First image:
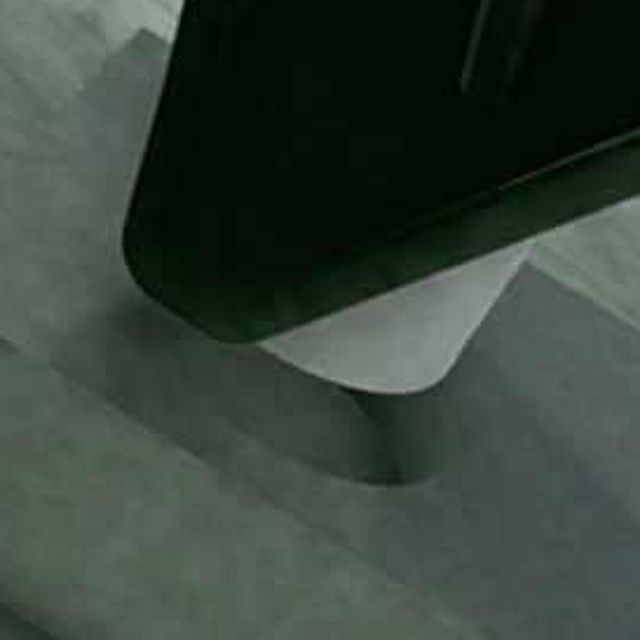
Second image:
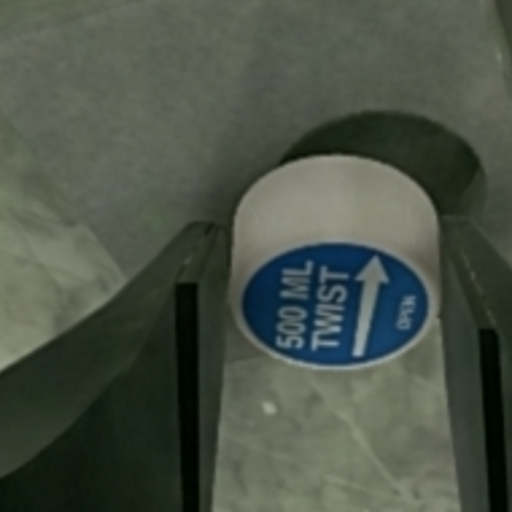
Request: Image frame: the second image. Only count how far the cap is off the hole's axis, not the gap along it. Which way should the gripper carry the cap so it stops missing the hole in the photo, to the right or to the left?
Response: It should carry it to the right.

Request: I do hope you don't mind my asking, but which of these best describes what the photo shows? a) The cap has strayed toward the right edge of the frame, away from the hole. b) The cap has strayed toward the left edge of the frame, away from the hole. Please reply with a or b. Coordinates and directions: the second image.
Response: b

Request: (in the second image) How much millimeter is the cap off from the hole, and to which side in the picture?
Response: 6.4 mm to the left

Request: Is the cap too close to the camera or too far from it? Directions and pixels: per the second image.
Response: Too far

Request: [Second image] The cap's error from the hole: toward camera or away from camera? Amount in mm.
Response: Away from camera, 5.1 mm.

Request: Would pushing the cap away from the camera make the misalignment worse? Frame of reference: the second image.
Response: Yes
